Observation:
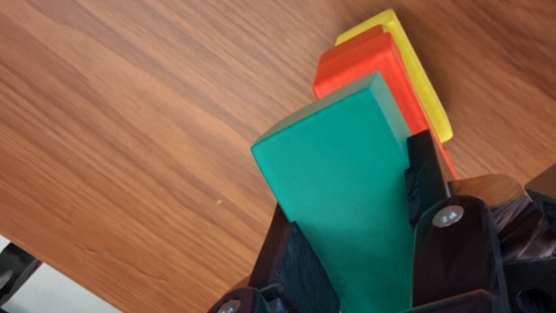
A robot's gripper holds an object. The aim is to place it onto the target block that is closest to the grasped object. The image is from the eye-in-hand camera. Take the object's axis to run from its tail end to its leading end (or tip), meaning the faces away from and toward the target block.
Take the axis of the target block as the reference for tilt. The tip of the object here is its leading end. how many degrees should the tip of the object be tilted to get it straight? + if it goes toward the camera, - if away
+8.1°

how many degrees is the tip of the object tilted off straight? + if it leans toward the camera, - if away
-8.1°

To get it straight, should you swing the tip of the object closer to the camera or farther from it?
closer

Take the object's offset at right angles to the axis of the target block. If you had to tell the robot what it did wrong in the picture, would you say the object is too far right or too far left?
I'd say it's too far left.

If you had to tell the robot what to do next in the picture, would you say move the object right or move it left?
I'd say move it right.

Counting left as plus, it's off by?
2.8 mm

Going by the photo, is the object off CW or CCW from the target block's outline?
It's off 1.9° CCW.

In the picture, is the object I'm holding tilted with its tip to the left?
No

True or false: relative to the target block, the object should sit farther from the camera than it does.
True

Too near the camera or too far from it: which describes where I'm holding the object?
Too near the camera.

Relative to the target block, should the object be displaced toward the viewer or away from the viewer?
Away from the viewer
